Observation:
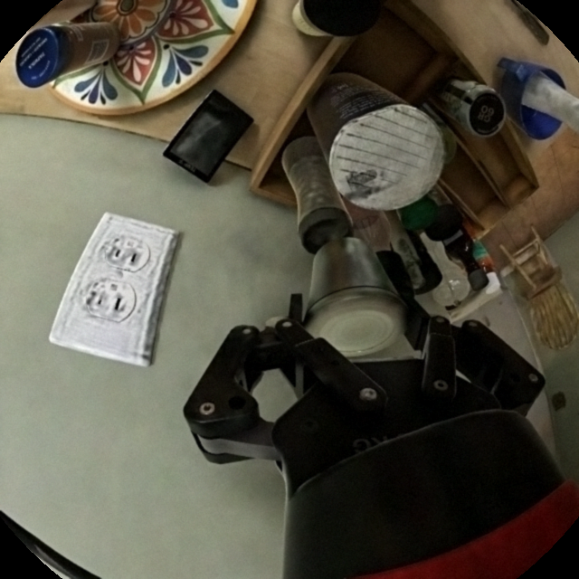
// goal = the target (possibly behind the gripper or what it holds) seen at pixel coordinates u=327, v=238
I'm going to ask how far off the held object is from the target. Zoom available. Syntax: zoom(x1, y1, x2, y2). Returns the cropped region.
zoom(240, 180, 430, 370)
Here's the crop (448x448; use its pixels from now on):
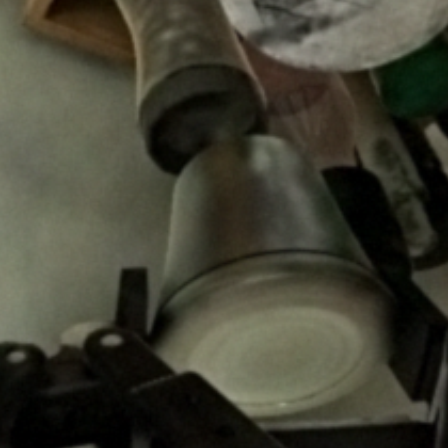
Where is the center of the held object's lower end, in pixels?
(248, 196)
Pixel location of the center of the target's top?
(207, 138)
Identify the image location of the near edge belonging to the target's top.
(195, 92)
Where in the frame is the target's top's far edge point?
(218, 177)
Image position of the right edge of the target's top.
(269, 124)
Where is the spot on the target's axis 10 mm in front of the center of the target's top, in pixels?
(212, 159)
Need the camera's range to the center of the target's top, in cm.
20.9 cm
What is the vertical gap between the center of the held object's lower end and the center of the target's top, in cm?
2.9 cm
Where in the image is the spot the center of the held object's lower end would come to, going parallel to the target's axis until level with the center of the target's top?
(232, 132)
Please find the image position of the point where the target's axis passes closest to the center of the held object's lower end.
(221, 202)
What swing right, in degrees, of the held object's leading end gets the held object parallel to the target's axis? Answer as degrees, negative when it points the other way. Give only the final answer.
-2
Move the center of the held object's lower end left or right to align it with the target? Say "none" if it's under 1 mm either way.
Left
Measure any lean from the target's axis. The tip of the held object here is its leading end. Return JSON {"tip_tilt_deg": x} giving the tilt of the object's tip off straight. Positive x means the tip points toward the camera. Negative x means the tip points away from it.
{"tip_tilt_deg": -10}
